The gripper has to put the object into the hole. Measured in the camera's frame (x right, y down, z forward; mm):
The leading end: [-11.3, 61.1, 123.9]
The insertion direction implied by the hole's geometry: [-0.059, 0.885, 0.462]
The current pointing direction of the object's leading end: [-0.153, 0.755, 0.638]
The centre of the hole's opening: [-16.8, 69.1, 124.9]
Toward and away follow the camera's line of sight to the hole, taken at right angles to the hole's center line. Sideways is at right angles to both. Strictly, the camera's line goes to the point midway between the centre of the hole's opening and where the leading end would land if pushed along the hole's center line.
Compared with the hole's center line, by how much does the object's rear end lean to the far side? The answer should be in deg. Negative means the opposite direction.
-13
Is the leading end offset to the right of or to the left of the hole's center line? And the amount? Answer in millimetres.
5 mm right
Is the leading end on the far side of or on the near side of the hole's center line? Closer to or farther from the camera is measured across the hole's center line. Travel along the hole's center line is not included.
Far side
